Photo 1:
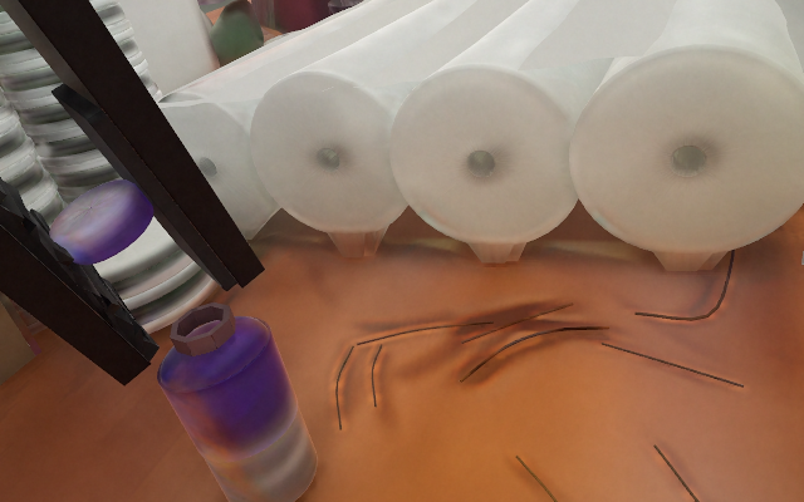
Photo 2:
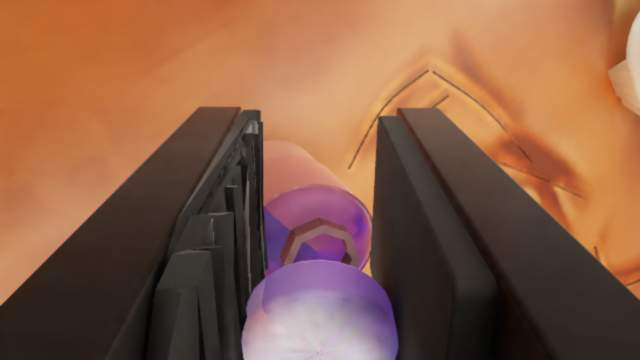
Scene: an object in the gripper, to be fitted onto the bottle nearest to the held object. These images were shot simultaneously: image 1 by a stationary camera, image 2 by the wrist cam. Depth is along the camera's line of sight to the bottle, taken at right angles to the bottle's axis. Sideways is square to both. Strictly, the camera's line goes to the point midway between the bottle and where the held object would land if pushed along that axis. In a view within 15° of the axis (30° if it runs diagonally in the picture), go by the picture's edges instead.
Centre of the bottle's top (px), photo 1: [200, 321]
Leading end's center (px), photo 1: [114, 234]
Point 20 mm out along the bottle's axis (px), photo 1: [162, 242]
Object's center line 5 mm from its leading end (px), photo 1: [98, 215]
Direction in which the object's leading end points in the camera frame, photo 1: [0.30, 0.67, 0.68]
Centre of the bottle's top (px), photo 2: [322, 261]
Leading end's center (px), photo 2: [319, 311]
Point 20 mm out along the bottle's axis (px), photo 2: [359, 323]
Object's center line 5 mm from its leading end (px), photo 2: [319, 338]
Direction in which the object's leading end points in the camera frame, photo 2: [-0.01, -0.39, 0.92]
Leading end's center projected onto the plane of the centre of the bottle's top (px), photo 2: [285, 238]
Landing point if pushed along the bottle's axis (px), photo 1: [164, 328]
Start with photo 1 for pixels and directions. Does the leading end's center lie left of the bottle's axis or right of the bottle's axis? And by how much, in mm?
Left, 7.1 mm
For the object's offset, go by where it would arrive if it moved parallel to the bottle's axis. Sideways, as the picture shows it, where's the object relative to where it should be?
Too far left
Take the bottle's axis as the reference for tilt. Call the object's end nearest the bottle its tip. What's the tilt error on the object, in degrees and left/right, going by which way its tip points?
12.5° right
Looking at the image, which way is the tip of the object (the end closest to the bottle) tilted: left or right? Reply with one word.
right
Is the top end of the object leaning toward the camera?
Yes
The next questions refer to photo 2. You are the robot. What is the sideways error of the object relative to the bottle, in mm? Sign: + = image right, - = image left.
-3.8 mm
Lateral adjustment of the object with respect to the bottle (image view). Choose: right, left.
Right
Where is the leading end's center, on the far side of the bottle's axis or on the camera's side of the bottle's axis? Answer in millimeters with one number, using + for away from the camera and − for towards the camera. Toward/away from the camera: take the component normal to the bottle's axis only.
-7.3
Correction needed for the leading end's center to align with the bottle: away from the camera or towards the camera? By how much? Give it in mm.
Away, 7.3 mm
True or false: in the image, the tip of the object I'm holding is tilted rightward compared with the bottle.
True
